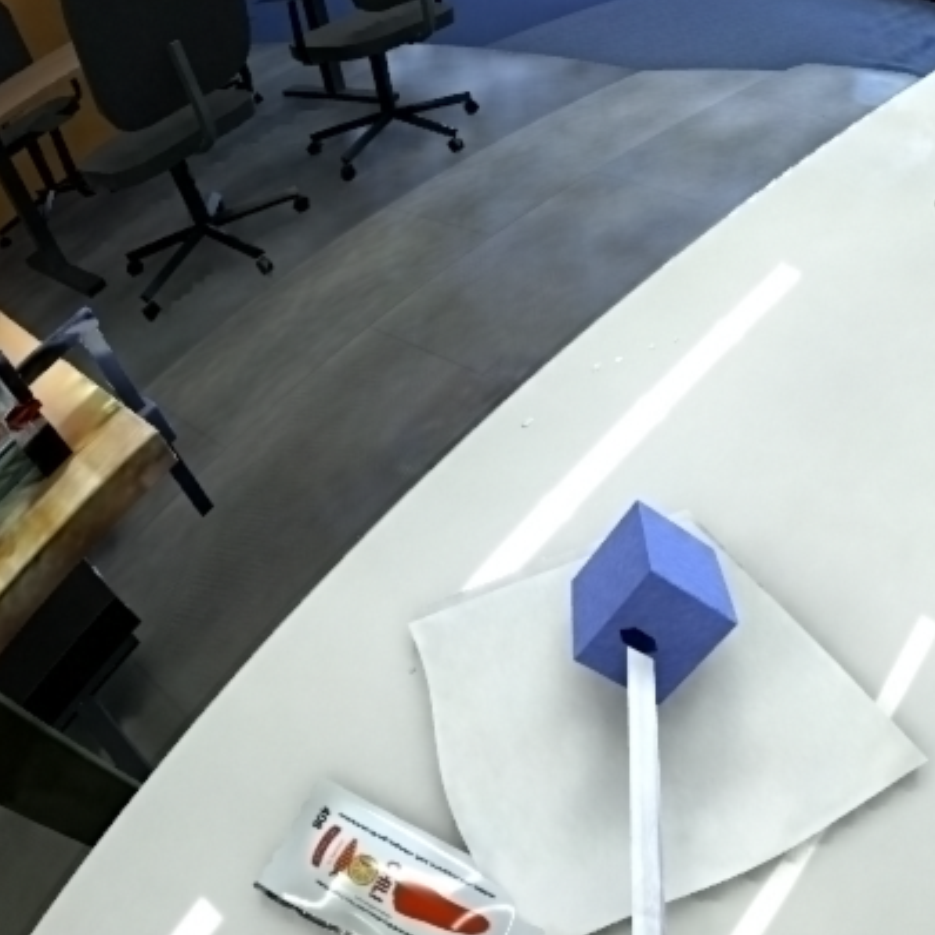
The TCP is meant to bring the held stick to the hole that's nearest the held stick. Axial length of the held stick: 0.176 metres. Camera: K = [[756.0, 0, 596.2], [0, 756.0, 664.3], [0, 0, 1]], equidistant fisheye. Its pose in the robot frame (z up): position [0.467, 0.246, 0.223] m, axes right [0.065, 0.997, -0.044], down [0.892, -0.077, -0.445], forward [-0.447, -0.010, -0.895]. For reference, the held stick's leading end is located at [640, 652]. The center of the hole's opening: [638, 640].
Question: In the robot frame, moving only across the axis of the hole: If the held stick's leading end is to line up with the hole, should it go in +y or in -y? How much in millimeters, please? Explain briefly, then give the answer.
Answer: Move right ≈ 0.1 mm, along [-0.03, 1.00, 0.07]
Move away from the camera ≈ 2.3 mm, along [0.43, 0.08, -0.90]
y: 0.1 × 1.0 + 2.3 × 0.08 = 0.3 mm
=> 0.3 mm +y

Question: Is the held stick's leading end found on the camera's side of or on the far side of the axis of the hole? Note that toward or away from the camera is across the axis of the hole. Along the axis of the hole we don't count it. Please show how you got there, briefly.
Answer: Leading end at [640, 652], hole at [638, 640]
Gap along the axis ≈ 8.4 mm
Pushed straight in, it lands at [637, 633]
Its miss has a component of 6.8 px towards the camera
Scale that way ≈ 3.01 px/mm
Offset = 6.8 / 3.01 = 2.3 mm
=> Camera's side

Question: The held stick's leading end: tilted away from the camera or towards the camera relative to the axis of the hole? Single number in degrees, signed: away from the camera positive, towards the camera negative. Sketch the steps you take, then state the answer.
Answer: If it were straight, the held stick would be seen about 38° from end-on
It's seen about 45° from end-on
Its back end leans 45 - 38 = 7° away from the camera, so its leading end points towards the camera
=> -7

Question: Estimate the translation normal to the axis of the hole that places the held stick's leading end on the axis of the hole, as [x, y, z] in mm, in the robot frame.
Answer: [1.0, 0.3, -2.0]

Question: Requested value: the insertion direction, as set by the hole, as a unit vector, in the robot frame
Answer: [-0.90, 0.00, -0.43]

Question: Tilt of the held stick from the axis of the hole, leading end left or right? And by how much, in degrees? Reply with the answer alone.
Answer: 4° right

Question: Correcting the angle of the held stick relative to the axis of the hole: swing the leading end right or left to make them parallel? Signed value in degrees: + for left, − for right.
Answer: +4

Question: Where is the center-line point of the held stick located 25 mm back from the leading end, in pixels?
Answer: [643, 727]

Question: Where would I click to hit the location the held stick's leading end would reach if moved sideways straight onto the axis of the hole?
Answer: [641, 659]
